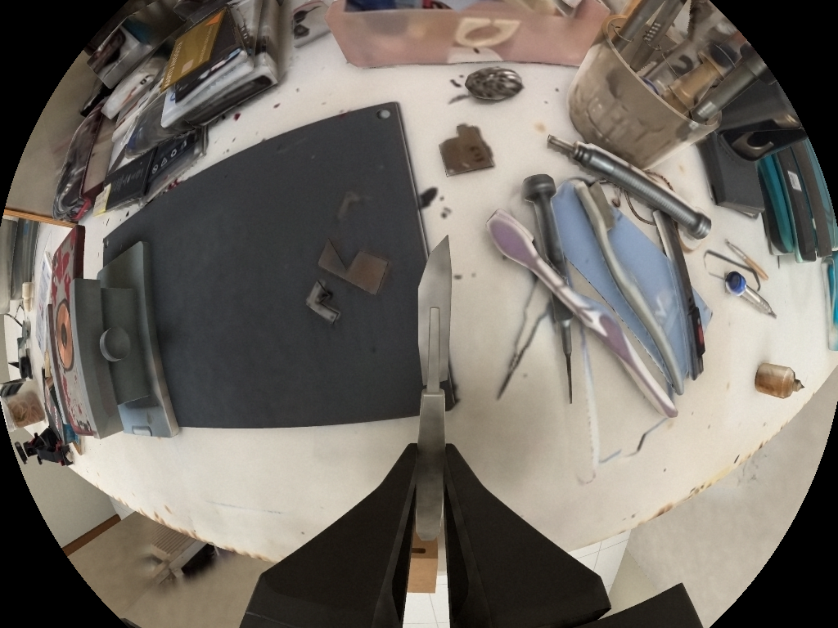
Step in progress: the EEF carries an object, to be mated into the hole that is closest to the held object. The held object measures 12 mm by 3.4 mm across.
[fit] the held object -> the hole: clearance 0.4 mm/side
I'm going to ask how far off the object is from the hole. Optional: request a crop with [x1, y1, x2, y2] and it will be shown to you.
[380, 460, 480, 560]
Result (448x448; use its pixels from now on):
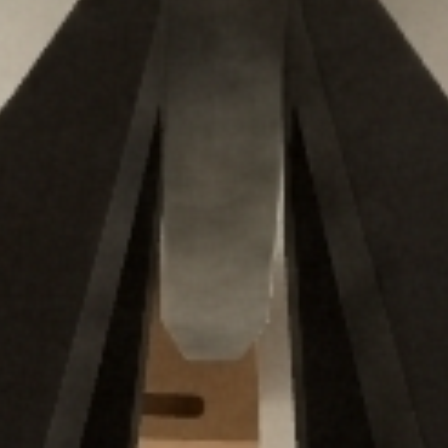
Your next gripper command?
Swing the object's rear end 19° away from the viewer, pivoting on its leading end. Shift the object 0.7 cm to the left and 0.1 cm away from the viewer. Then guide it straight in.
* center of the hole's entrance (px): (151, 404)
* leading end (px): (213, 352)
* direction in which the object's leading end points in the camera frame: [0.00, 0.94, 0.35]
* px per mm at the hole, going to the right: 8.2
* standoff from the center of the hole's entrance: 1.1 cm
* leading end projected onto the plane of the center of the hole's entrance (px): (210, 408)
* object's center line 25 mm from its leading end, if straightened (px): (219, 198)
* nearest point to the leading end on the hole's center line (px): (152, 348)
